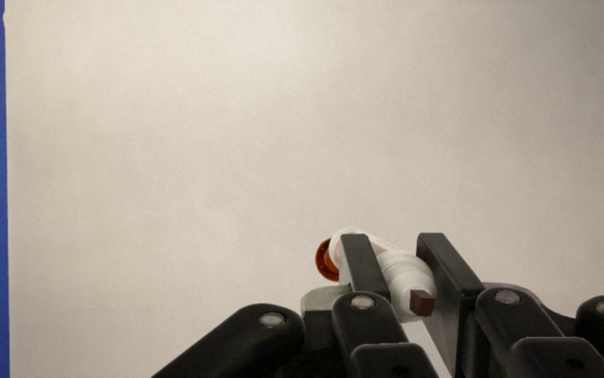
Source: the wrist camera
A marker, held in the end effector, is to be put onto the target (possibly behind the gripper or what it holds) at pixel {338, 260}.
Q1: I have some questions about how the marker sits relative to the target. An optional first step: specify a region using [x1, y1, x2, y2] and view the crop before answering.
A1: [290, 220, 390, 320]
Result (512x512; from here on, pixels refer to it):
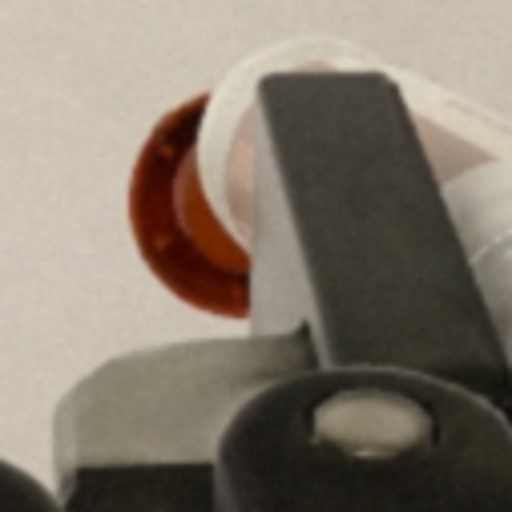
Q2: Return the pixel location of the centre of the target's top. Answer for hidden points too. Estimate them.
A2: (248, 209)
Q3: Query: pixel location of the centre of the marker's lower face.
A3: (311, 151)
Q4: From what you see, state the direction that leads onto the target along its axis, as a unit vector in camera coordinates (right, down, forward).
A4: [0.00, 0.01, 1.00]
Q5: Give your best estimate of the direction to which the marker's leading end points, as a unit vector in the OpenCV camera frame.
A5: [-0.06, -0.01, 1.00]
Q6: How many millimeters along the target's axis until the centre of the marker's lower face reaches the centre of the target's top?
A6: Can't tell exactly when looking along the axis: about 0 to 11 mm. A side view would settle it.
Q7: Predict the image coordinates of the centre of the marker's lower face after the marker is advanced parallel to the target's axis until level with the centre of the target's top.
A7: (310, 149)
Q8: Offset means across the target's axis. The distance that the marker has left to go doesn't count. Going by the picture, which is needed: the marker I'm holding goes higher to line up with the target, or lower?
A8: lower
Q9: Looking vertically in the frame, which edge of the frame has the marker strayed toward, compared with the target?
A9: The top edge
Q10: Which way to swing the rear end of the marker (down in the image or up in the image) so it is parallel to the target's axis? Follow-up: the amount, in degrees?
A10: Up, 1°
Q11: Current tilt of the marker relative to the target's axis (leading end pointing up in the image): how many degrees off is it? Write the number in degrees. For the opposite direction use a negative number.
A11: 1
